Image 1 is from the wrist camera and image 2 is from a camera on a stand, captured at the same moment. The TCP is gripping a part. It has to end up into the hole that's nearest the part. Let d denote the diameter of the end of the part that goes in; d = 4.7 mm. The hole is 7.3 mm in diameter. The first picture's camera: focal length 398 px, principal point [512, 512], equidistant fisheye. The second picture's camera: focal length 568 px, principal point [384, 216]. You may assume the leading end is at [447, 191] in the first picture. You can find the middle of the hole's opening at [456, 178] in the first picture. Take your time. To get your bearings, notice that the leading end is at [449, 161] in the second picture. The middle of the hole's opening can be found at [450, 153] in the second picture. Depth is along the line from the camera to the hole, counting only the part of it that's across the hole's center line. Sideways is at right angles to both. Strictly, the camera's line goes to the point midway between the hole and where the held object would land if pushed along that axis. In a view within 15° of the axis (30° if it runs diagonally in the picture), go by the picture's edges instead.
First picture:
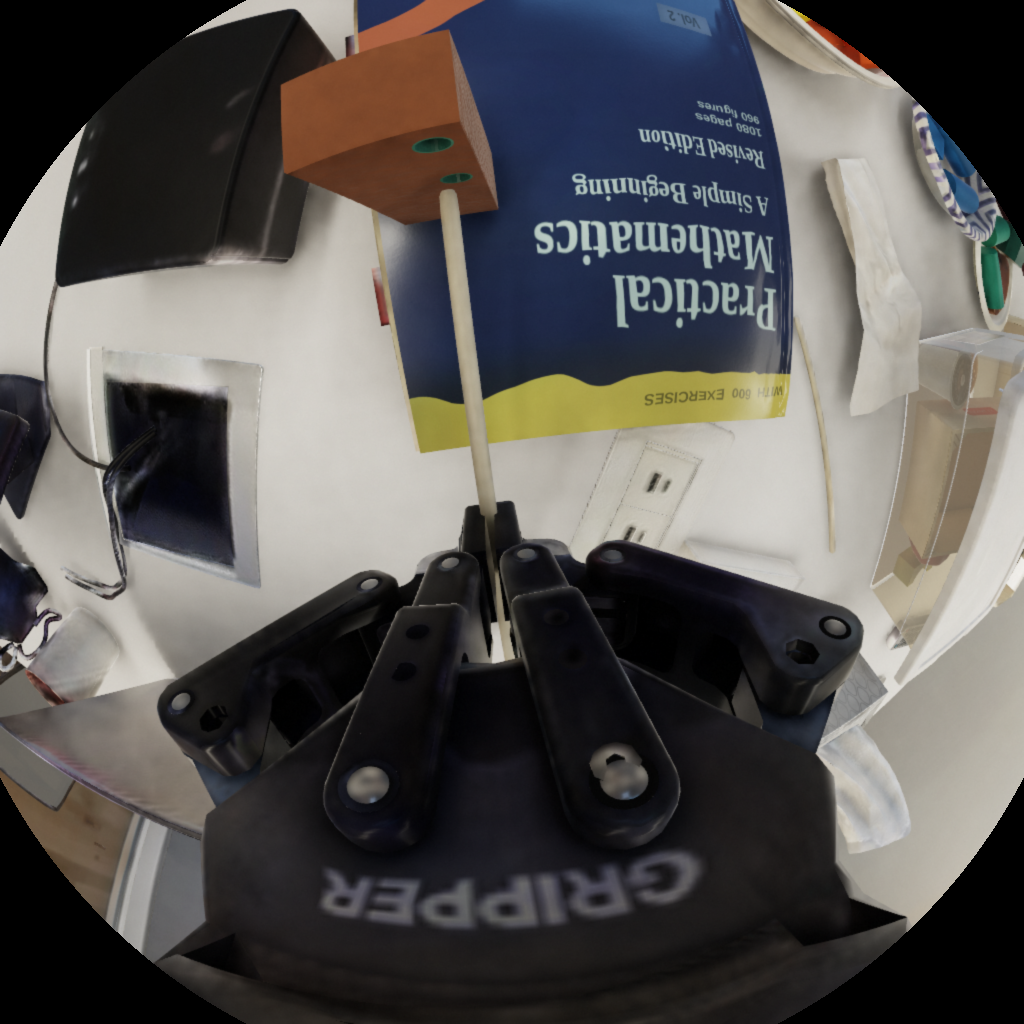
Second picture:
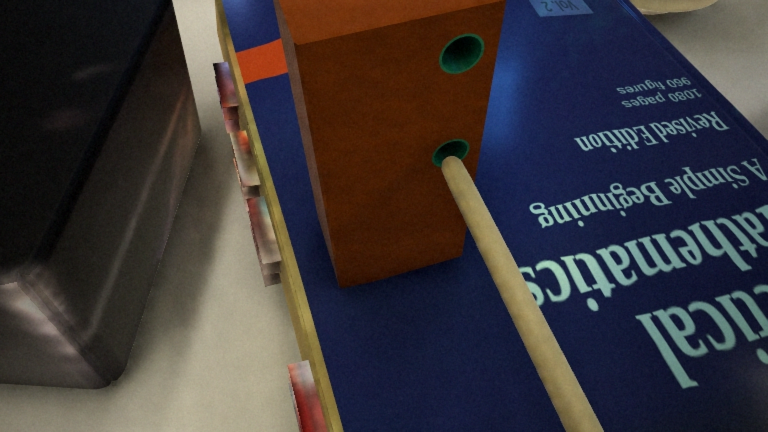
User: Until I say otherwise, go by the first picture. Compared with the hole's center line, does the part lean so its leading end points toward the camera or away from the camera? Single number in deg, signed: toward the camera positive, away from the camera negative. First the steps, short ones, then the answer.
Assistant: Leading end at [447, 191]
50 mm back along its center line: [469, 374]
If it were straight, that would be at [471, 373]
The difference has a component of 0.6 px toward the camera
At about 0.63 px/mm, that's 0.6 / 0.63 = 1.0 mm
Its tail end leans asin(1.0 / 50) = 1° that way, so its leading end points away from the camera
Answer: -1
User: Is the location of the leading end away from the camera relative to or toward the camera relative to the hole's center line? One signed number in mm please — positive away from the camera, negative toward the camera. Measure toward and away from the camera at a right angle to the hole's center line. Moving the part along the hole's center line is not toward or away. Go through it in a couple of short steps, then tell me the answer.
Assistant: The first picture: leading end at [447, 191], hole at [456, 178]
The second picture: leading end at [449, 161], hole at [450, 153]
Let g be the gap along the axis, d the offset away from the first picture's camera, and s the offset to the right in the first picture
s ≈ -2.6 mm
In the first picture it looks 3.2 mm out along the axis: 0.95 g + 0.32 d = 3.2
In the second picture it looks -1.0 mm across the axis (right is positive): -0.5 d + 0.86 s = -1.0
Solving: g = 4.2 mm, d = -2.5 mm
Answer: -2.5
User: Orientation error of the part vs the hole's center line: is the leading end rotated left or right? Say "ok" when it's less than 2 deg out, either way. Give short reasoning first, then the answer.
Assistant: Leading end at [447, 191]
50 mm back along its center line: [469, 374]
If it were straight, that would be at [471, 373]
The difference has a component of 2.0 px left
At about 3.81 px/mm, that's 2.0 / 3.81 = 0.5 mm
Its tail end leans asin(0.5 / 50) = 1° that way, so its leading end points right
Answer: ok
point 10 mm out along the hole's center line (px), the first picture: [460, 212]
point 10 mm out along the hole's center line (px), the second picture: [468, 189]
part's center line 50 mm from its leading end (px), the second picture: [567, 398]
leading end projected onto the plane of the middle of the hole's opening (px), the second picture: [441, 146]
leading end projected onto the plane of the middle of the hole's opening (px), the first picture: [445, 176]
